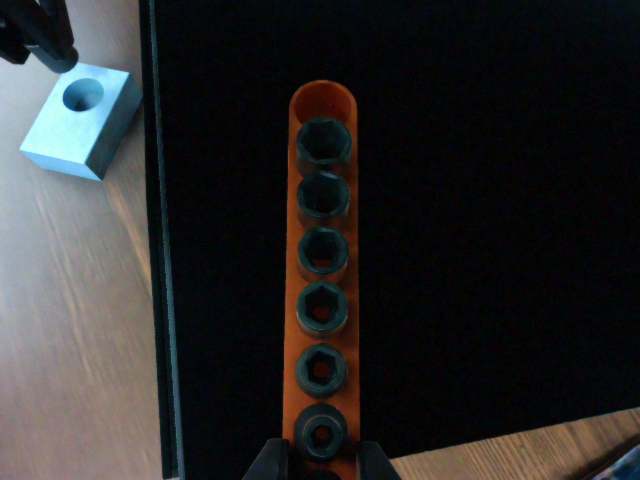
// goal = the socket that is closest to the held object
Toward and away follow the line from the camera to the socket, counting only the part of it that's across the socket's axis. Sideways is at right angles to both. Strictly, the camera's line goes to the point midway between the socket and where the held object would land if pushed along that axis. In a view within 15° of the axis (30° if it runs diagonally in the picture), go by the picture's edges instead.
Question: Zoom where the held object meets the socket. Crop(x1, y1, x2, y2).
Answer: crop(30, 10, 140, 120)
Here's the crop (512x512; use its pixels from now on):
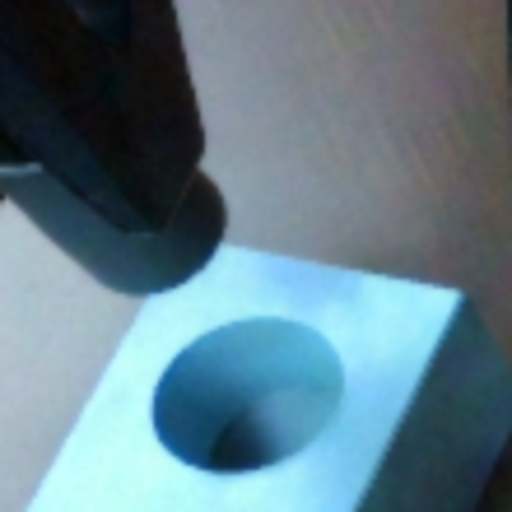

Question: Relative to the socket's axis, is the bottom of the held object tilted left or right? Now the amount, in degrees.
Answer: right, 7°

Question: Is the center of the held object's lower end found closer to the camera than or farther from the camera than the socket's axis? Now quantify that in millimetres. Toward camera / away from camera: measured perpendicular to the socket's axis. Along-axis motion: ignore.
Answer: farther, 6 mm

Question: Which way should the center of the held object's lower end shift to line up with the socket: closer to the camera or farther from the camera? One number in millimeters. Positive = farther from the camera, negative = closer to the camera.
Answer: -6
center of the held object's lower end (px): [158, 234]
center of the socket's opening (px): [248, 394]
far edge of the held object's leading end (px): [121, 188]
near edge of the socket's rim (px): [294, 455]
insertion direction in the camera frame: [0.01, 0.35, 0.94]
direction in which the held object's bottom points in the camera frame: [0.10, 0.26, 0.96]
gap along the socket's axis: 18 mm
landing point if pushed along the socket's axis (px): [246, 349]
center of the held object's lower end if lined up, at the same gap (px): [158, 281]
